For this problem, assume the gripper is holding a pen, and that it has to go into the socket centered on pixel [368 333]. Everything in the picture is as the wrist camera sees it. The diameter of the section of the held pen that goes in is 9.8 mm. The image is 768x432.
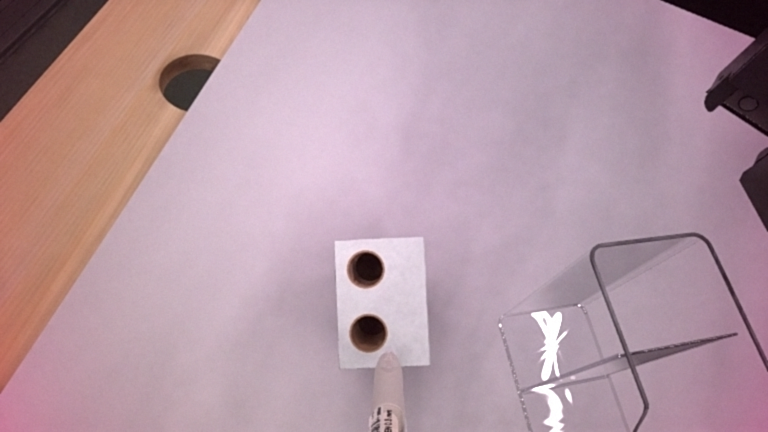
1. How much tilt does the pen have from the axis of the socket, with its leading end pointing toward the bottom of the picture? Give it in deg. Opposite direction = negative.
-10

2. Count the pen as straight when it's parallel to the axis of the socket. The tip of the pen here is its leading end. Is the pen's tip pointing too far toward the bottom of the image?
No

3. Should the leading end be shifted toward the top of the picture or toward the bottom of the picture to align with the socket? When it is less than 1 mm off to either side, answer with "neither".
Up

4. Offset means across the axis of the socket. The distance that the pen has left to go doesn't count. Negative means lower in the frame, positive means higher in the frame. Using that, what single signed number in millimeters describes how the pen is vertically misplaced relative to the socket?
-6 mm

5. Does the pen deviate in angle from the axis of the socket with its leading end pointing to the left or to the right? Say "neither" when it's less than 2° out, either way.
neither

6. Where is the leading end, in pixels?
(388, 350)

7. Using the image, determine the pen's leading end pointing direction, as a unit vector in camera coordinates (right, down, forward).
[0.01, -0.11, 0.99]

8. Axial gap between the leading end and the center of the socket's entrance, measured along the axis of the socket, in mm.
Unclear when looking along the axis: roughly 0 to 18 mm. A look from the side would settle it.

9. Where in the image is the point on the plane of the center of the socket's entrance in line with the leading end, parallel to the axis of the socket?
(389, 347)

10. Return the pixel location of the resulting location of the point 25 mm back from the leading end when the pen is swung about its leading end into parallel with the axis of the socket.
(388, 364)

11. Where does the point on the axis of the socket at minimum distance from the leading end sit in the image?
(367, 335)

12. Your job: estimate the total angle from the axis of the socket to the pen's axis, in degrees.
10
